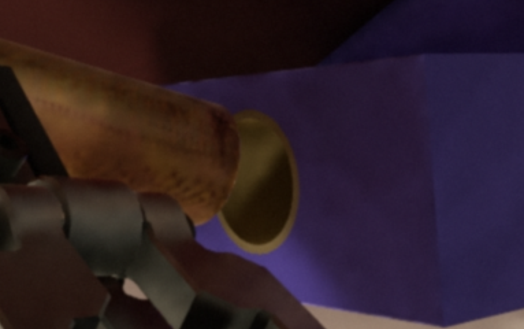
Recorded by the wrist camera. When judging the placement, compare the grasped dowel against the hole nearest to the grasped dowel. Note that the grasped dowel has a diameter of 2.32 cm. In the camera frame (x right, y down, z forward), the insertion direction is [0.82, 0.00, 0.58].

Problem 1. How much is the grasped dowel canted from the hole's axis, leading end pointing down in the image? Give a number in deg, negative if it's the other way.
16
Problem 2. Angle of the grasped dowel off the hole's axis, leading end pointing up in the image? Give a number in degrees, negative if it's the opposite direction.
-16
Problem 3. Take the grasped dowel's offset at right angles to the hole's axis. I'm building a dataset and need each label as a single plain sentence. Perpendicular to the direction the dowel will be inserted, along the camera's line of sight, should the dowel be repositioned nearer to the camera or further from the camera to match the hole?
It should be repositioned further from the camera.
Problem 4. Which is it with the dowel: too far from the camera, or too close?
Too close to the camera, 2.8 mm.
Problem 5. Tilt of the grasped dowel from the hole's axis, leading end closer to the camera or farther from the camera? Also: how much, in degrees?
closer, 1°
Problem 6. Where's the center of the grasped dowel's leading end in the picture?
(206, 164)
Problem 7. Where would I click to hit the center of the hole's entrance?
(251, 181)
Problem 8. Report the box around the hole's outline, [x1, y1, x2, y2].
[214, 118, 293, 244]
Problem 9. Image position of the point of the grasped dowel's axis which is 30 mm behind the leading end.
(67, 128)
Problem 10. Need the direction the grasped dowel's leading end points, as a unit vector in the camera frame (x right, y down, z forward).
[0.81, 0.27, 0.51]
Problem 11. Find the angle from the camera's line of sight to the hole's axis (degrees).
52°
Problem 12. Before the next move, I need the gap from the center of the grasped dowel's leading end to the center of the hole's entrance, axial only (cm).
1.27 cm
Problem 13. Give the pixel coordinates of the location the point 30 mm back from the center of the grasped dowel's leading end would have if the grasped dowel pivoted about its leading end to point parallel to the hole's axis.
(65, 176)
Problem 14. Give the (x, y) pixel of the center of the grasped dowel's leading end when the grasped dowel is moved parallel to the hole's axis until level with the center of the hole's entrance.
(258, 160)
